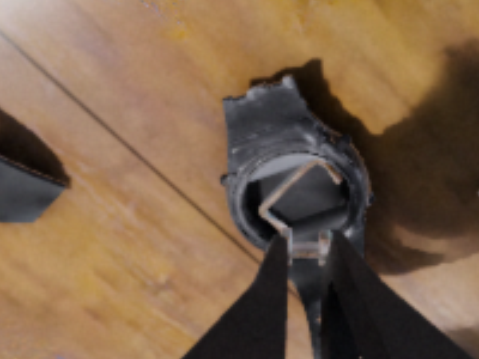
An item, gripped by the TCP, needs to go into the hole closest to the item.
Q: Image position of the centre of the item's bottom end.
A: (305, 242)
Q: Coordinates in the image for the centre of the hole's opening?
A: (297, 203)
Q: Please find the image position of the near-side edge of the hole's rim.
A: (297, 155)
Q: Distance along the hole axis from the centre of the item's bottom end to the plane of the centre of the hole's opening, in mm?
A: 26 mm
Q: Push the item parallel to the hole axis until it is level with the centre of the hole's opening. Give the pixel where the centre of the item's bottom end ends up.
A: (305, 191)
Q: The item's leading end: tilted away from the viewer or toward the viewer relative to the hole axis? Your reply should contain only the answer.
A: toward
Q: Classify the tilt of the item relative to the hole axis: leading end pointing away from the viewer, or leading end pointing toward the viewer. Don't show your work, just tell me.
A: toward
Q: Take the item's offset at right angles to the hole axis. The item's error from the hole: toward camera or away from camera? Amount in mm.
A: Toward camera, 5 mm.
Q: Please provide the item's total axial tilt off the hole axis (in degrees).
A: 14 degrees
